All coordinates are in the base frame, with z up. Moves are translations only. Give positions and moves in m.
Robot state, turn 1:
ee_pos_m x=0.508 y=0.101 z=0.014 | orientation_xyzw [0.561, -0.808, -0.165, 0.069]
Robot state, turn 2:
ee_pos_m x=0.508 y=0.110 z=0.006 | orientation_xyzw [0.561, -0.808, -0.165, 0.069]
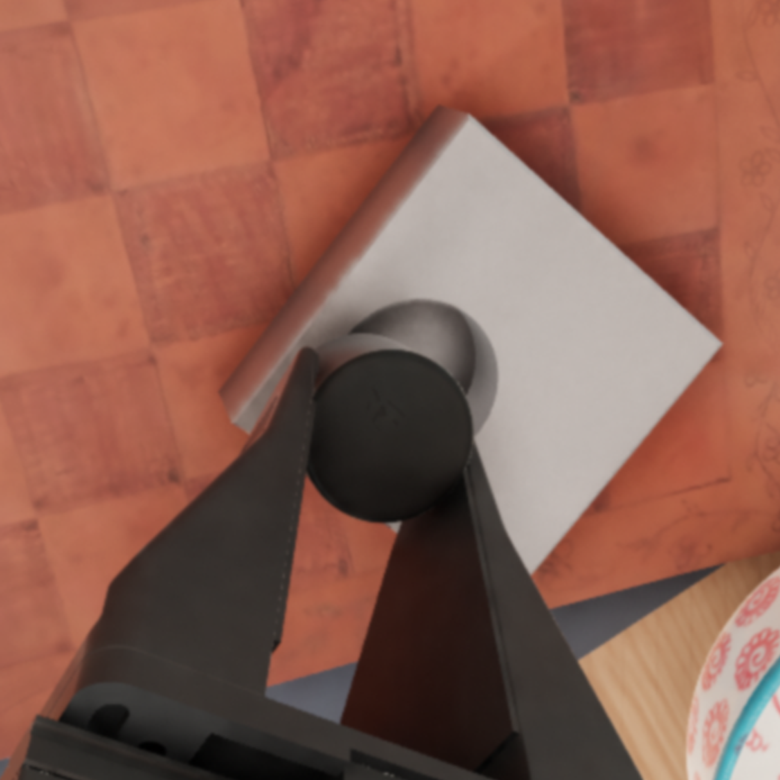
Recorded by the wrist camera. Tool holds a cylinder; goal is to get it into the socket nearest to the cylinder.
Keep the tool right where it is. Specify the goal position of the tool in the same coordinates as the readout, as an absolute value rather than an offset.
x=0.508 y=0.110 z=0.006
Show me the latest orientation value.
[0.561, -0.808, -0.165, 0.069]
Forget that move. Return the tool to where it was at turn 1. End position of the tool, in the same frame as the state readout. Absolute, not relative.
x=0.508 y=0.101 z=0.014
